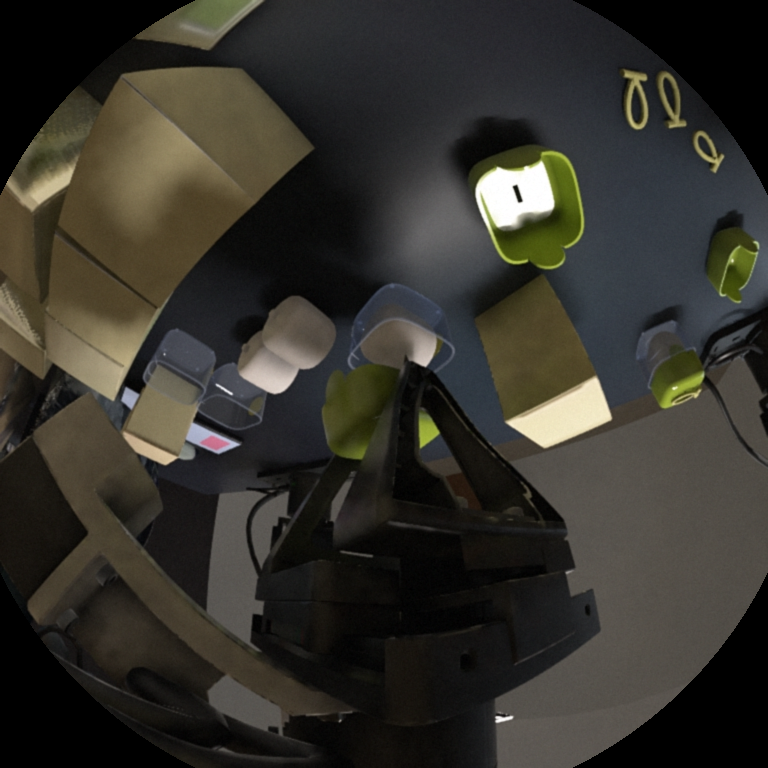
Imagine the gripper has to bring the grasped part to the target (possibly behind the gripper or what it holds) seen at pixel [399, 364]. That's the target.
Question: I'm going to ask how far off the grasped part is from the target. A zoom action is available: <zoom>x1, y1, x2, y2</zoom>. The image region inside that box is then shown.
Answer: <zoom>280, 310, 430, 460</zoom>
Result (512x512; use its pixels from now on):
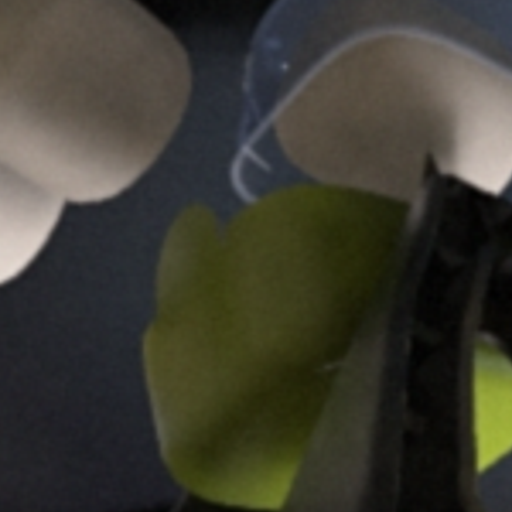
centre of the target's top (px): (406, 186)
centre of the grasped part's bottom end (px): (326, 255)
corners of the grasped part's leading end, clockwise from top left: (193, 194), (470, 270), (435, 304), (162, 237)
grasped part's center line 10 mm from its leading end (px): (341, 314)
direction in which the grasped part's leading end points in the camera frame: [-0.20, -0.77, 0.60]
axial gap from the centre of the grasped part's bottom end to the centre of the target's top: 14.4 mm
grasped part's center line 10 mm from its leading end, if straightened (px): (325, 318)
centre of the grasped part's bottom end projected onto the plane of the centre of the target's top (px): (328, 173)
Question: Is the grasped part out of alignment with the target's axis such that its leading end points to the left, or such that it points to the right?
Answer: left
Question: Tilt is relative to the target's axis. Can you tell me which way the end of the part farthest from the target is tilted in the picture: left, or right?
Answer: Right
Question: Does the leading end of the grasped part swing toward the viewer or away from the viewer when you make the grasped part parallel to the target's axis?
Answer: toward
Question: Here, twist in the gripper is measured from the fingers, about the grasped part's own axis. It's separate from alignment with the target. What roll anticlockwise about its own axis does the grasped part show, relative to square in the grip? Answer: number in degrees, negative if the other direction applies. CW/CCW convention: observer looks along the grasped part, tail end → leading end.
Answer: -1
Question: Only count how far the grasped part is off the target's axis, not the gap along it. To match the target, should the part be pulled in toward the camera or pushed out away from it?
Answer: Pushed out
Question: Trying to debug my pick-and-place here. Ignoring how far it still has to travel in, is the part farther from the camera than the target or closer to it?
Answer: Closer
